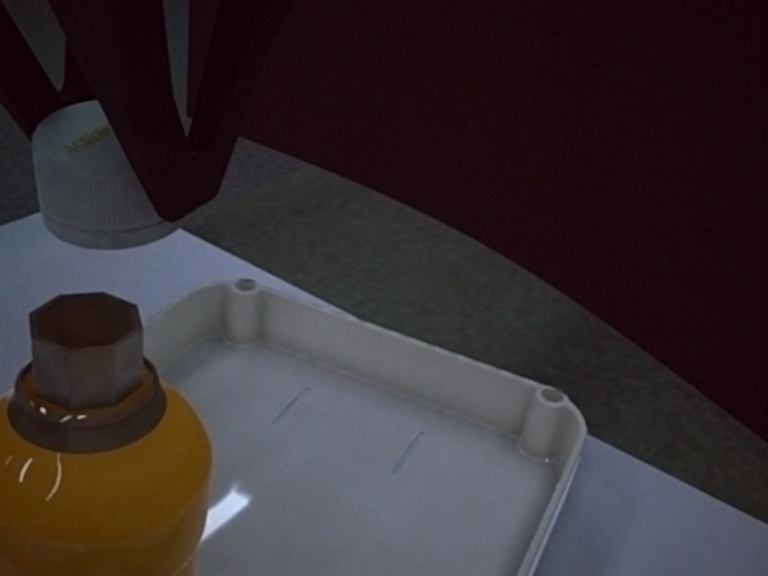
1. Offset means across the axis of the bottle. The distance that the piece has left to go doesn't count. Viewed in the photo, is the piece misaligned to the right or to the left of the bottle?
Right
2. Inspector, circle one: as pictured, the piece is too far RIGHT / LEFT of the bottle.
Right
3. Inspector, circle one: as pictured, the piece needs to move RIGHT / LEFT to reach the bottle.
Left
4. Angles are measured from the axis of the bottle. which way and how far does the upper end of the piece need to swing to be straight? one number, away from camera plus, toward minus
+4°
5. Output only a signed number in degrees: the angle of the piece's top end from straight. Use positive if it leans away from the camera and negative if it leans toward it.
-4
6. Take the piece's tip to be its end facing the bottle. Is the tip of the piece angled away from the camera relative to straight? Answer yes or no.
yes
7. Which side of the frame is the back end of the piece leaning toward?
Left
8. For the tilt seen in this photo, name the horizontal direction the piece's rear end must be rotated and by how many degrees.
Right, 5°
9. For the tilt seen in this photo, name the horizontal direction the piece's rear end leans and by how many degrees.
Left, 5°
